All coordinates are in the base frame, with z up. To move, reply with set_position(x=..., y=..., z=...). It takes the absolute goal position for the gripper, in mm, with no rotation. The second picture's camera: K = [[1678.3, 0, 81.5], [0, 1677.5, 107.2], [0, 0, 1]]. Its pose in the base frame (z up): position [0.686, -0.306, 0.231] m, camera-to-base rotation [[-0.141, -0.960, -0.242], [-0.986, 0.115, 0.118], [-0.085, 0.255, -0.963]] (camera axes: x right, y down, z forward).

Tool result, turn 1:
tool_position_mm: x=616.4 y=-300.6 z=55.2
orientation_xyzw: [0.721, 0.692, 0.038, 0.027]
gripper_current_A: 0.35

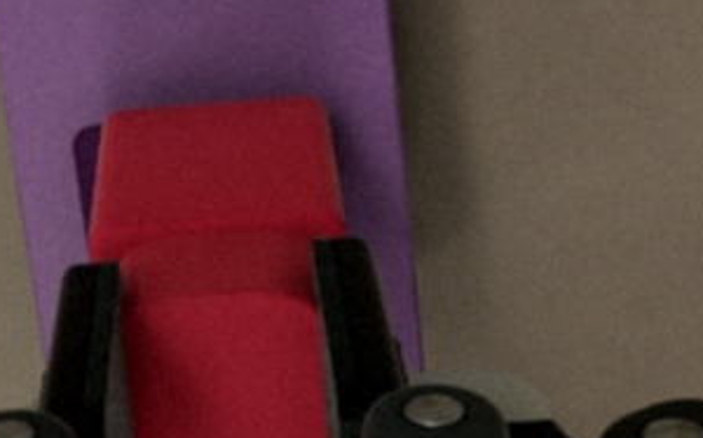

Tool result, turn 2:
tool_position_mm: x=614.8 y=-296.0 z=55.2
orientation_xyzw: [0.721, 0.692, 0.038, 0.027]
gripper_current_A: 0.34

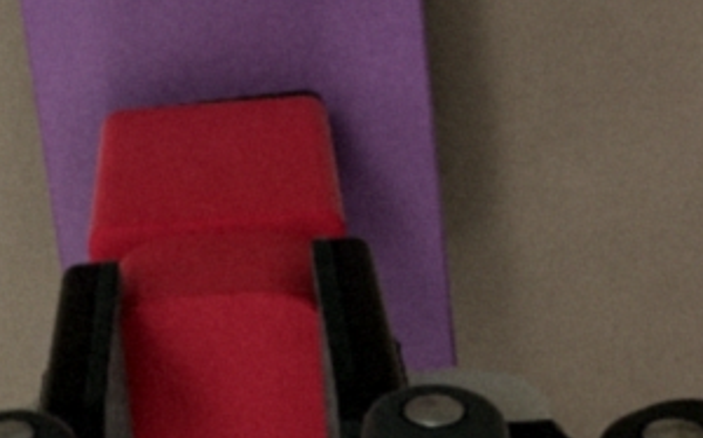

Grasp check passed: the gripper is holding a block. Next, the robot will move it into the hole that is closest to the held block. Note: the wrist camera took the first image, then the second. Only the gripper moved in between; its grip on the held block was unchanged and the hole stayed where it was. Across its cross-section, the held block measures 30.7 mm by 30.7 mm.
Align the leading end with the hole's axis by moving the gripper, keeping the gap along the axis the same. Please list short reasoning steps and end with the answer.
Now at x=614.8 y=-296.0 z=55.2
Move by x=-1.6 y=-0.4 z=0.0
x: 614.8 - 1.6 = 613.2
y: -296.0 - 0.4 = -296.4
z: 55.2 + 0.0 = 55.2
=> set_position(x=613.2, y=-296.4, z=55.2)

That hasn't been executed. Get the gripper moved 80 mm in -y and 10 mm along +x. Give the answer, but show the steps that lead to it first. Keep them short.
Now at x=614.8 y=-296.0 z=55.2
Move by x=10.0 y=-80.0 z=0.0
x: 614.8 + 10.0 = 624.8
y: -296.0 - 80.0 = -376.0
z: 55.2 + 0.0 = 55.2
=> set_position(x=624.8, y=-376.0, z=55.2)
